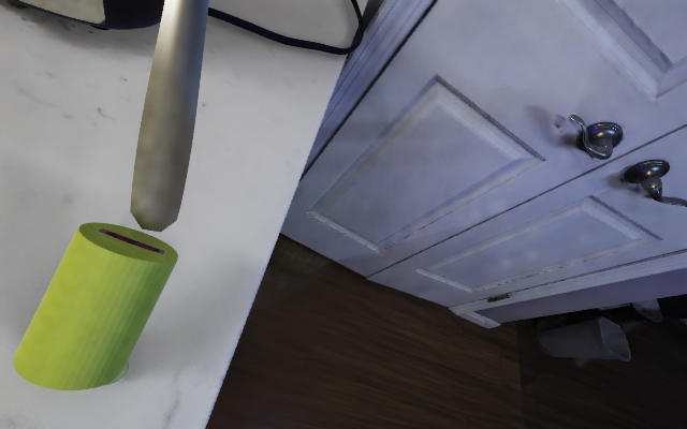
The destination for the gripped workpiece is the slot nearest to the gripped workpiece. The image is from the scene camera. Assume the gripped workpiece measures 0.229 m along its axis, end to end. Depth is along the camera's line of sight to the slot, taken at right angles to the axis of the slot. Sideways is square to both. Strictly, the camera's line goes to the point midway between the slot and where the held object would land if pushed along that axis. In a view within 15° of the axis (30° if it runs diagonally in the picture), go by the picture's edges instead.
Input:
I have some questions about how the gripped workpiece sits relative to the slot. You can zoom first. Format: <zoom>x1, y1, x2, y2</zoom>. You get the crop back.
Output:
<zoom>70, 80, 290, 300</zoom>
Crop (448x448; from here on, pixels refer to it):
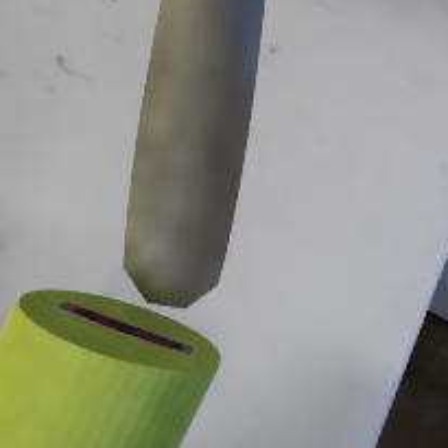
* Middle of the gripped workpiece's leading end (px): x=167, y=305
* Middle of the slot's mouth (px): x=127, y=329
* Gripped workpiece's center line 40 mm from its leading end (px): x=200, y=94
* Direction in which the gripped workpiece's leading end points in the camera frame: [-0.28, 0.93, 0.22]
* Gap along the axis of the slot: 6.7 mm
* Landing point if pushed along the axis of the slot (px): x=151, y=336
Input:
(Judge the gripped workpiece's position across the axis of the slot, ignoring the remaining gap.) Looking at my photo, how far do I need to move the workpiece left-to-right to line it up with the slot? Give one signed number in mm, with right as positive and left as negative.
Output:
-4.1 mm
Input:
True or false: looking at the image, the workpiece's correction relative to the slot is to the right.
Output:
False
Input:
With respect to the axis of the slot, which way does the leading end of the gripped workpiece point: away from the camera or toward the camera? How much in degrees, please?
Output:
Away, 7°
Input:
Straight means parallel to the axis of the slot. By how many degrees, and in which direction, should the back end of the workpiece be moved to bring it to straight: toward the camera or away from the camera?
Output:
7°, away from the camera
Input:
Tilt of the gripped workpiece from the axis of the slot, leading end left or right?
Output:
Right
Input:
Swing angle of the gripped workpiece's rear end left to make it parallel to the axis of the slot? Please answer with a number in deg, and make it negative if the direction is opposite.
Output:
-15
